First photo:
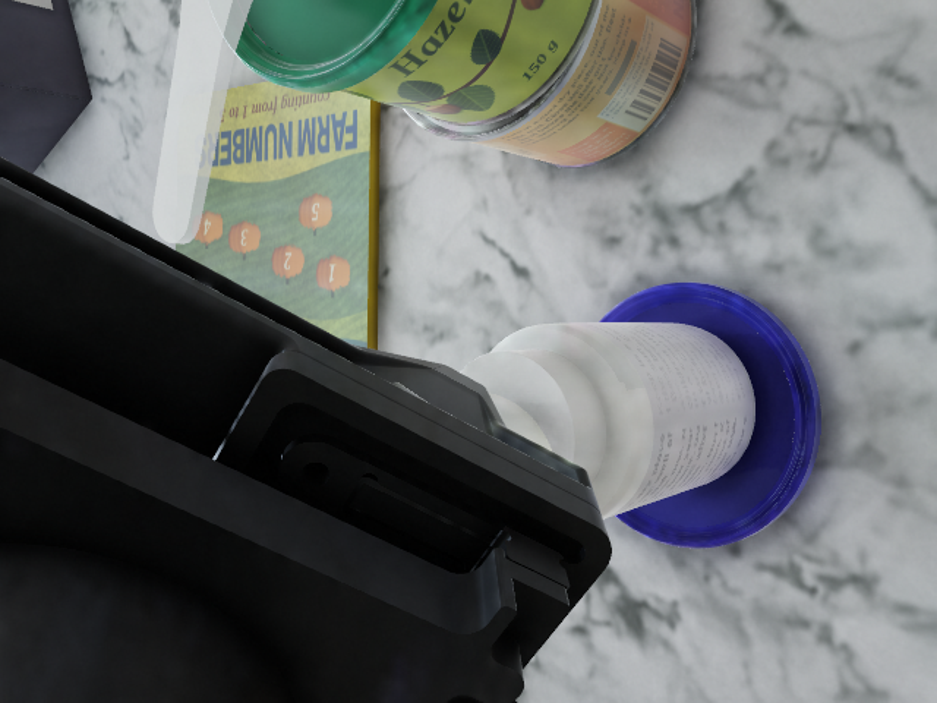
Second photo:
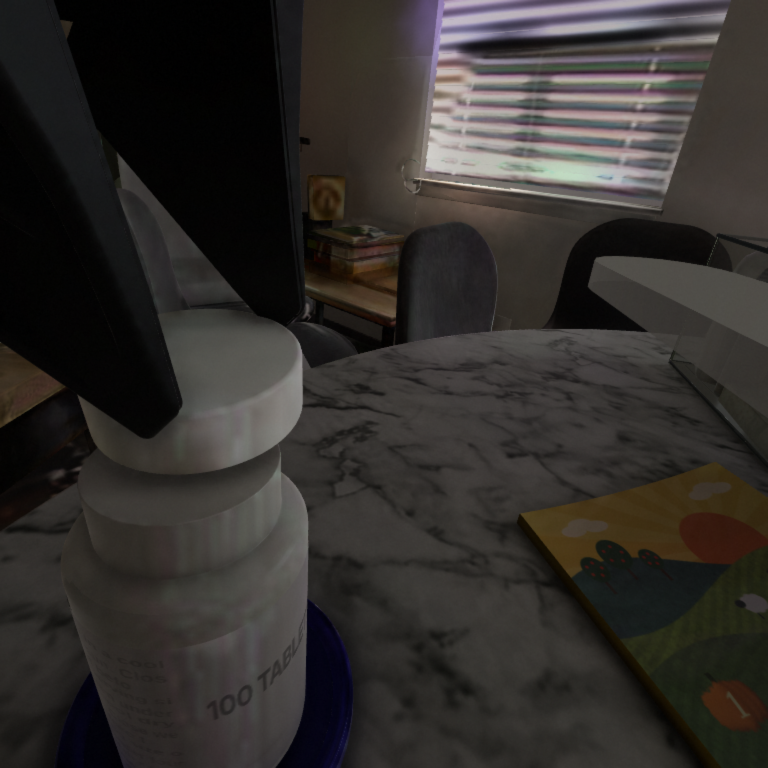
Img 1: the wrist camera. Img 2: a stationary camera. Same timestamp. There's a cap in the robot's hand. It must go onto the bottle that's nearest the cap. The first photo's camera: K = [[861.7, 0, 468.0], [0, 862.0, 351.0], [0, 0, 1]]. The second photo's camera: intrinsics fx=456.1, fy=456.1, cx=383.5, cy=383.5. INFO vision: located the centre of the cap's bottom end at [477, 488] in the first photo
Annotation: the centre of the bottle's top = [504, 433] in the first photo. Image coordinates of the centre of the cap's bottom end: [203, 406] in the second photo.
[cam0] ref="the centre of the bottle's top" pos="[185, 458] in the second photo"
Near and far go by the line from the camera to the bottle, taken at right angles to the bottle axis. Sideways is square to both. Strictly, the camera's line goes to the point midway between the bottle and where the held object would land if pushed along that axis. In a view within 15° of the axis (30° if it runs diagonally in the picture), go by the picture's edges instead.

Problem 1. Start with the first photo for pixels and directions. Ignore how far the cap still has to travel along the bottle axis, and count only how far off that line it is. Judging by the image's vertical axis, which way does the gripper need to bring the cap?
Up
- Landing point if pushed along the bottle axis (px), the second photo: [205, 425]
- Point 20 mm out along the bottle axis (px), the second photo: [174, 376]
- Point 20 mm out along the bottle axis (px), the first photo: [451, 442]

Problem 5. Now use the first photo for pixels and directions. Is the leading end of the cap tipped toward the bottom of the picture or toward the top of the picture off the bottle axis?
Down

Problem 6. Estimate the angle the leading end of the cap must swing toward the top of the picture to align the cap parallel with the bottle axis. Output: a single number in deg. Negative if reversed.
+5

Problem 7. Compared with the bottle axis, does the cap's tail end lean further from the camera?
No
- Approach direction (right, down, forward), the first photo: [0.63, -0.03, 0.78]
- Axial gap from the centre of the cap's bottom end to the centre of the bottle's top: 5 mm

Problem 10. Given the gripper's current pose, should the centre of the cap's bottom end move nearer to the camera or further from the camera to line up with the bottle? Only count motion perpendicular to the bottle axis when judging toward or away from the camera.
Nearer

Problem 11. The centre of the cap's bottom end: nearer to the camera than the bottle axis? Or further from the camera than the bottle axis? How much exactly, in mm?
Further, 7 mm
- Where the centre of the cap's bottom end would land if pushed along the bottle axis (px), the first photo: [490, 484]
